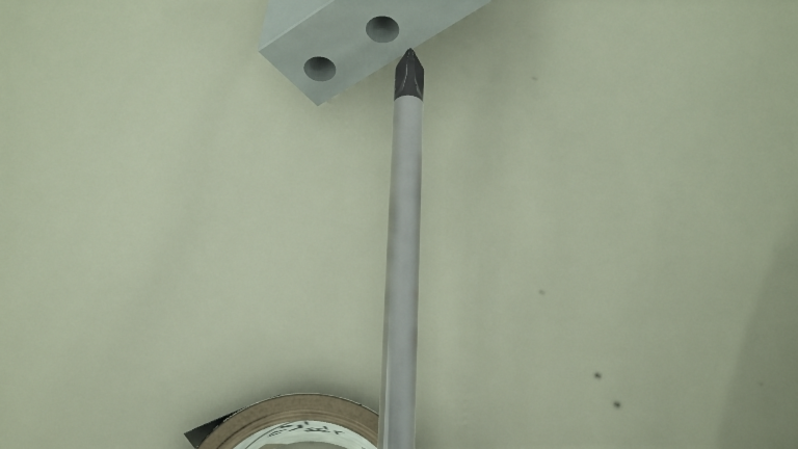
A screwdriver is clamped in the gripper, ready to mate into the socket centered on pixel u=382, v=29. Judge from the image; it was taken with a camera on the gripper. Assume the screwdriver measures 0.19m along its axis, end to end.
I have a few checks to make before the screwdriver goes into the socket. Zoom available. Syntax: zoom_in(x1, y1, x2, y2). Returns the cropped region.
zoom_in(270, 0, 560, 290)
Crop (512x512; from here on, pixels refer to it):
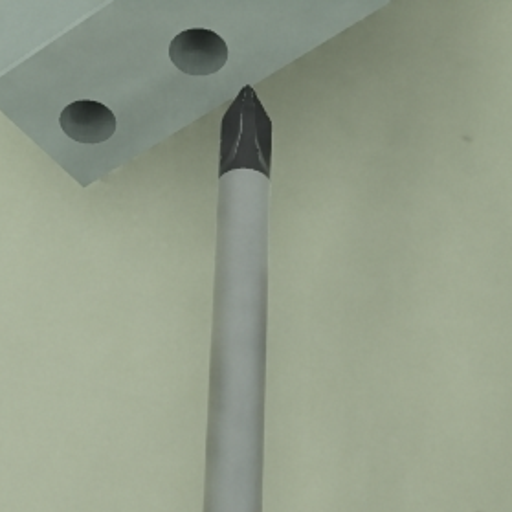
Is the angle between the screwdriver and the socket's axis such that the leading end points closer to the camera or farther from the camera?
closer
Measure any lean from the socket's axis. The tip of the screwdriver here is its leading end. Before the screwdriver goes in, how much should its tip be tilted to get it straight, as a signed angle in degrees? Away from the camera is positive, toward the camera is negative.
+11°
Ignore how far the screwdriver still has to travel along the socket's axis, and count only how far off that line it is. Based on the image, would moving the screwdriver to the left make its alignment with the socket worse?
No
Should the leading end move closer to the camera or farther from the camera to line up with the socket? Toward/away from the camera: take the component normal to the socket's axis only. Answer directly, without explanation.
farther
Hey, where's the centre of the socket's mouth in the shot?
(198, 52)
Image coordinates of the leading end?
(247, 88)
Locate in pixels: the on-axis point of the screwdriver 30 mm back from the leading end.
(236, 352)
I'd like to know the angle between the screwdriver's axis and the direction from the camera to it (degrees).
49°
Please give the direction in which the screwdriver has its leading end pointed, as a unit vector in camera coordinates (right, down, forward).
[0.04, -0.86, 0.52]
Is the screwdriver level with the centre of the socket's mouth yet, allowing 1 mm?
no
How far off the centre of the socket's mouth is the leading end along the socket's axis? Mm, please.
8.8 mm
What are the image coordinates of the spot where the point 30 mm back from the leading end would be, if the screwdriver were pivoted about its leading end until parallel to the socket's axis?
(235, 310)
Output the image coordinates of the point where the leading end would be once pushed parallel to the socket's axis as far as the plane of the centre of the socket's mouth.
(250, 33)
